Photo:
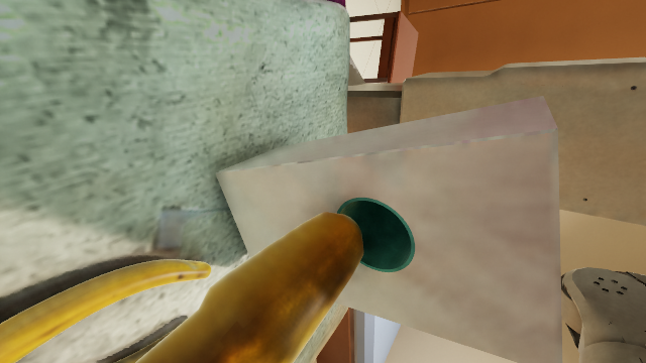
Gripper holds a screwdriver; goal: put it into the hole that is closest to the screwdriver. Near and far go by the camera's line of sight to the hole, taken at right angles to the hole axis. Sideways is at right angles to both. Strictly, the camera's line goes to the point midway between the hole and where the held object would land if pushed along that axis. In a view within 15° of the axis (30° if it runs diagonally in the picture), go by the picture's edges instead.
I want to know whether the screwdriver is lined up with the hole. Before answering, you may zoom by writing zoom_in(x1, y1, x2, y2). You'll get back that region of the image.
zoom_in(210, 83, 490, 363)
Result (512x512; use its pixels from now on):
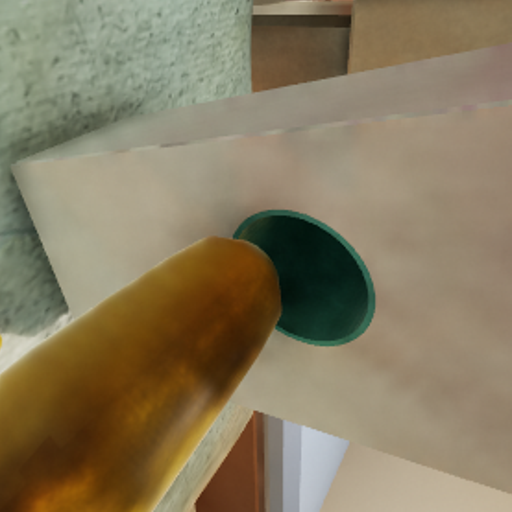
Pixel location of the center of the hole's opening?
(295, 280)
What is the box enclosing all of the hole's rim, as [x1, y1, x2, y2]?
[235, 215, 368, 340]
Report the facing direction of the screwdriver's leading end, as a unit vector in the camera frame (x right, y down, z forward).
[0.67, -0.50, 0.55]
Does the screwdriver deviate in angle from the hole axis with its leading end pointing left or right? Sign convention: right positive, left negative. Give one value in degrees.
2
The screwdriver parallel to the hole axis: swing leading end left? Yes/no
Yes
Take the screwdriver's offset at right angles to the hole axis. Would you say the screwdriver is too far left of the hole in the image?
Yes
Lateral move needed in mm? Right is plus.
7.4 mm
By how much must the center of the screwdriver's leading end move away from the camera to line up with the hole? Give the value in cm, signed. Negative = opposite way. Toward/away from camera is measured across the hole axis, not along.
0.07
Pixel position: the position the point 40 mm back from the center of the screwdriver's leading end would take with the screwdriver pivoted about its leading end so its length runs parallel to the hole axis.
(81, 439)
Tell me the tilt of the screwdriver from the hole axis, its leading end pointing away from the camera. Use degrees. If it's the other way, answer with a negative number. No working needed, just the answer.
-13
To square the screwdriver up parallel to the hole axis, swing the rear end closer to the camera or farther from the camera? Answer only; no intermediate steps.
Closer
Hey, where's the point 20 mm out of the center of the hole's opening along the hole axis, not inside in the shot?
(238, 350)
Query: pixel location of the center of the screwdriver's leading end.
(254, 263)
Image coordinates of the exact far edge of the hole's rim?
(262, 314)
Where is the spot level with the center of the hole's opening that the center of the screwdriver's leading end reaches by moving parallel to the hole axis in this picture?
(266, 250)
